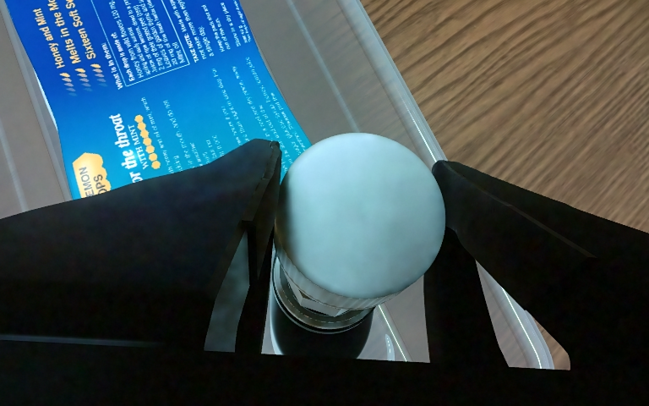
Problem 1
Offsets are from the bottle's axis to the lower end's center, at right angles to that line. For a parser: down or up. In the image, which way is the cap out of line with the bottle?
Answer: down
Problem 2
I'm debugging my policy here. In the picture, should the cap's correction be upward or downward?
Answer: Upward
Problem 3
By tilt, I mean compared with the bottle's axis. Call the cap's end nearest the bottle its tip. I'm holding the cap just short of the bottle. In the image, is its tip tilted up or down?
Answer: Up
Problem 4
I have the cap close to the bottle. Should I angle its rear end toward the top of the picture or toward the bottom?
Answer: Top
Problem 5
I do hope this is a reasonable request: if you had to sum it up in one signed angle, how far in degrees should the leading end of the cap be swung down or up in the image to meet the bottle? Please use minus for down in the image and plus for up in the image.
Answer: -3°
